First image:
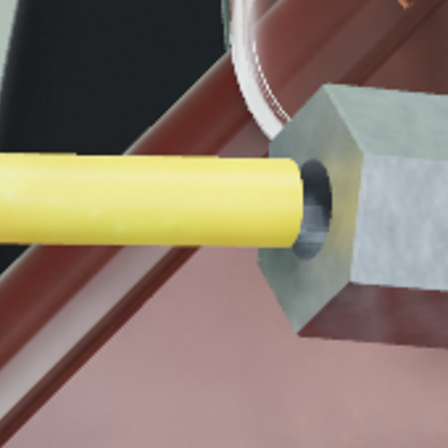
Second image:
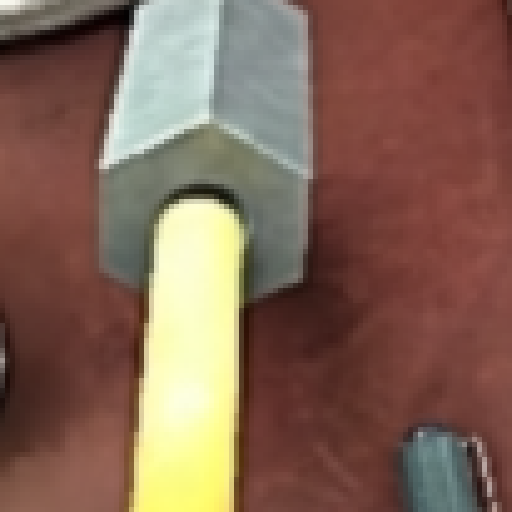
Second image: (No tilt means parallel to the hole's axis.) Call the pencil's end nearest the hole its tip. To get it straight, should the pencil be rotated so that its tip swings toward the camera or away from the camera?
Away from the camera
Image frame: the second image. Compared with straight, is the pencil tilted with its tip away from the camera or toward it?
It's tilted with its tip toward the camera.
